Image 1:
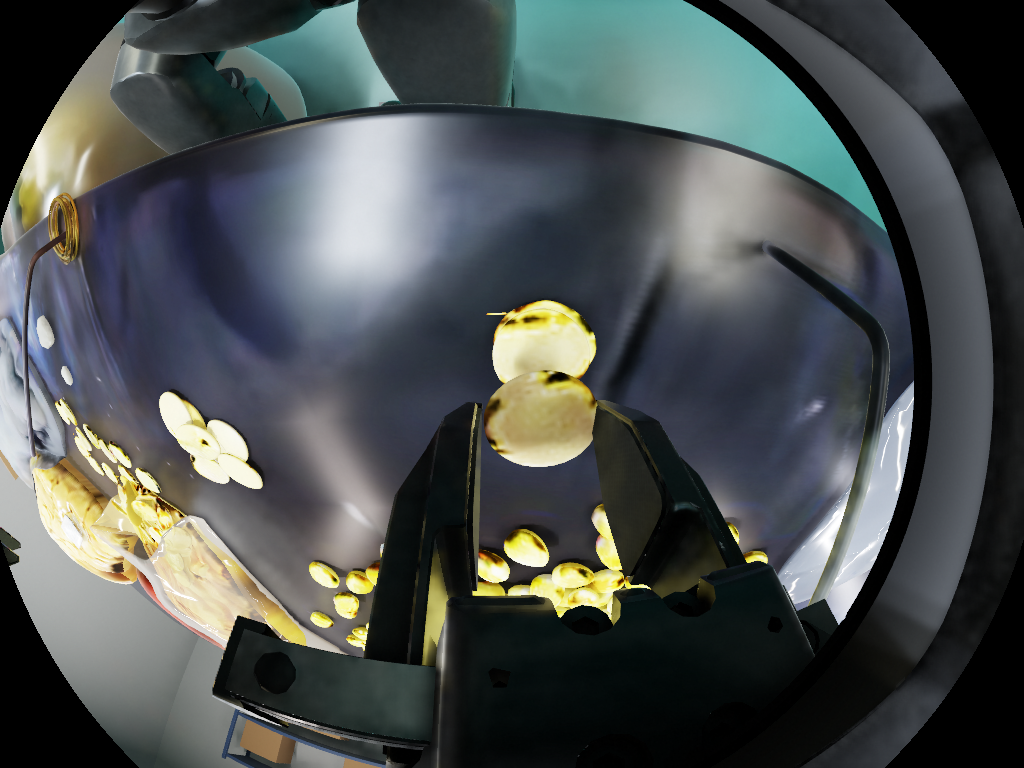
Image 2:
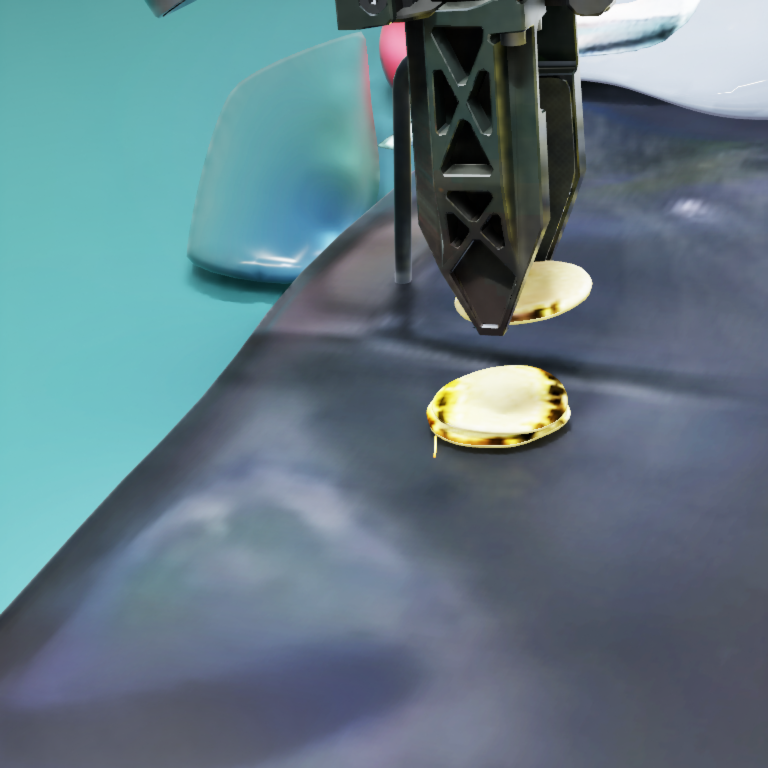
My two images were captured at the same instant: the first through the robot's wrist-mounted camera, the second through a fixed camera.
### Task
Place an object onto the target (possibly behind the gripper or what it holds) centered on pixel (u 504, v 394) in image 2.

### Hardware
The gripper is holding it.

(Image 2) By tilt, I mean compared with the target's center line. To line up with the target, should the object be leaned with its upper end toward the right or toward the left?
Its upper end should be leaned toward the right.

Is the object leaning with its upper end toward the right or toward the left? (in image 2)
Its upper end is leaning toward the left.

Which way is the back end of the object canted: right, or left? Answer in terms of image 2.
It's canted left.

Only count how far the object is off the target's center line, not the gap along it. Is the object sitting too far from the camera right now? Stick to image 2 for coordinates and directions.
No

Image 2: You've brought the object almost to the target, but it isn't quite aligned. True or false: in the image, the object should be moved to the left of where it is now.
True

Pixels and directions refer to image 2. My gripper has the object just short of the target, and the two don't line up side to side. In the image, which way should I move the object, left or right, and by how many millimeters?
Left, 6 mm

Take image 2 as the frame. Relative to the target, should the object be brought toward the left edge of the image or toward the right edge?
It should be brought toward the left edge.
